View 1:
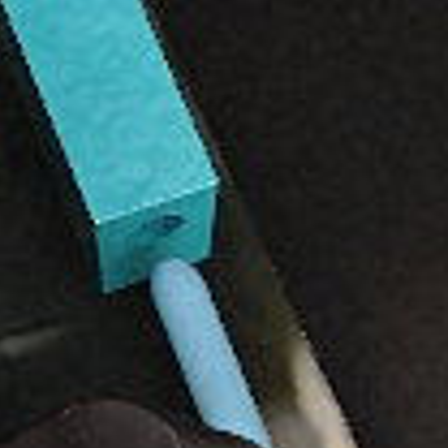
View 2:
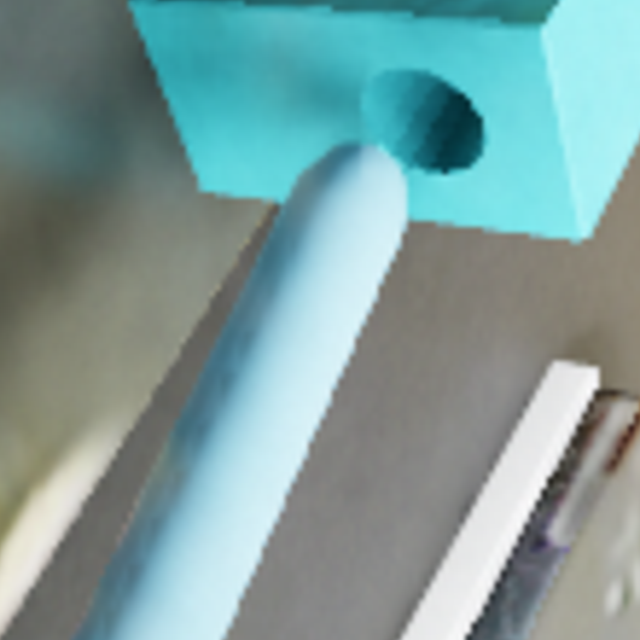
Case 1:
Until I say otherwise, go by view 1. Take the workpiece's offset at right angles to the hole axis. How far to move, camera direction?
2 mm toward the camera.
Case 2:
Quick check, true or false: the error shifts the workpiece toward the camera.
False
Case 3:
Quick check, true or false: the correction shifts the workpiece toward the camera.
True
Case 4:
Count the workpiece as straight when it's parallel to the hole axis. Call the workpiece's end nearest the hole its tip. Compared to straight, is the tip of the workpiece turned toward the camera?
No
